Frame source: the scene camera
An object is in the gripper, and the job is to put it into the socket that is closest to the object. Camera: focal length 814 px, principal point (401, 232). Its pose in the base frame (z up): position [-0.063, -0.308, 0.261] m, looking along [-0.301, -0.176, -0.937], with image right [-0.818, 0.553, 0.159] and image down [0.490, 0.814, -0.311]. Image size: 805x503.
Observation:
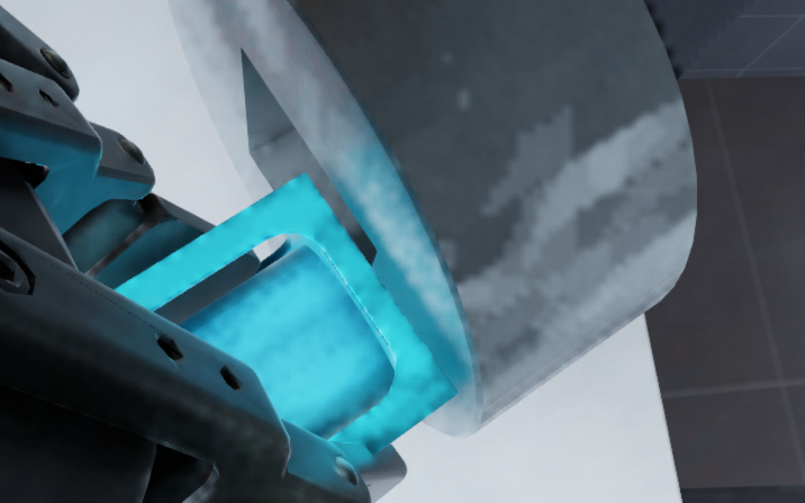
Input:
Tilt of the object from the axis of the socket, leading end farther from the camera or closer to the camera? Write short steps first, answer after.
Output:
Leading end at (371, 304)
20 mm back along its center line: (282, 364)
If it were straight, that would be at (280, 360)
The difference has a component of 0.9 px farther from the camera
At about 0.73 px/mm, that's 0.9 / 0.73 = 1.2 mm
Its tail end leans asin(1.2 / 20) = 3° that way, so its leading end points closer to the camera
Final answer: closer
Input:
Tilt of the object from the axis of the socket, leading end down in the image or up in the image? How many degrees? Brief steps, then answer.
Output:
Leading end at (371, 304)
20 mm back along its center line: (282, 364)
If it were straight, that would be at (280, 360)
The difference has a component of 4.7 px down in the image
At about 5.42 px/mm, that's 4.7 / 5.42 = 0.9 mm
Its tail end leans asin(0.9 / 20) = 3° that way, so its leading end points up in the image
Final answer: 3° up
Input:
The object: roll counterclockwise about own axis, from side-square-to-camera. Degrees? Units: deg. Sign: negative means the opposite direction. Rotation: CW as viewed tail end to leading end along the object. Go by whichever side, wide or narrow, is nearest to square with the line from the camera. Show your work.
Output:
Across its leading end, its midline runs from (306, 210) to (439, 402)
Square to the camera, that would run from (306, 207) to (437, 402)
So it's rolled about 6° counterclockwise
Final answer: 6
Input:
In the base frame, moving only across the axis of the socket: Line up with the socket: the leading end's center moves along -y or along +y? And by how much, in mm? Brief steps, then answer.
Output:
Move down in the image ≈ -25.6 mm, along [0.00, 0.98, -0.21]
Move farther from the camera ≈ 14.6 mm, along [0.00, -0.21, -0.98]
y: -25.6 × 0.98 + 14.6 × -0.21 = -28.2 mm
Final answer: 28.2 mm -y
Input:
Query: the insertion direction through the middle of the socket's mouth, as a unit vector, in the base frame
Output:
[-1.00, 0.00, 0.00]
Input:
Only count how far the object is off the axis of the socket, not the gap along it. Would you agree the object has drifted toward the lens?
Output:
Yes
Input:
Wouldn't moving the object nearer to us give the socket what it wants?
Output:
No
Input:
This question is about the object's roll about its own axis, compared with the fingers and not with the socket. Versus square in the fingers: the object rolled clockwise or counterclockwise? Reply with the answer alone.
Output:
clockwise
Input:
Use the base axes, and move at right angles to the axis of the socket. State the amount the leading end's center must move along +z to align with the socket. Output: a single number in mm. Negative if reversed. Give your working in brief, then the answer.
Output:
Move down in the image ≈ -25.6 mm, along [0.00, 0.98, -0.21]
Move farther from the camera ≈ 14.6 mm, along [0.00, -0.21, -0.98]
z: -25.6 × -0.21 + 14.6 × -0.98 = -8.9 mm
Final answer: -8.9
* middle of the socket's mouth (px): (303, 194)
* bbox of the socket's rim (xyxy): [240, 46, 378, 315]
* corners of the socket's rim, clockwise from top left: (240, 46), (378, 247), (354, 315), (249, 156)
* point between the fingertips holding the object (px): (289, 384)
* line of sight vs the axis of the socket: 77°
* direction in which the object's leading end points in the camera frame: [0.81, -0.53, 0.24]
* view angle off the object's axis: 81°
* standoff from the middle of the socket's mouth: 2.8 mm
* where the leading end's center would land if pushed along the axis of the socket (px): (383, 296)
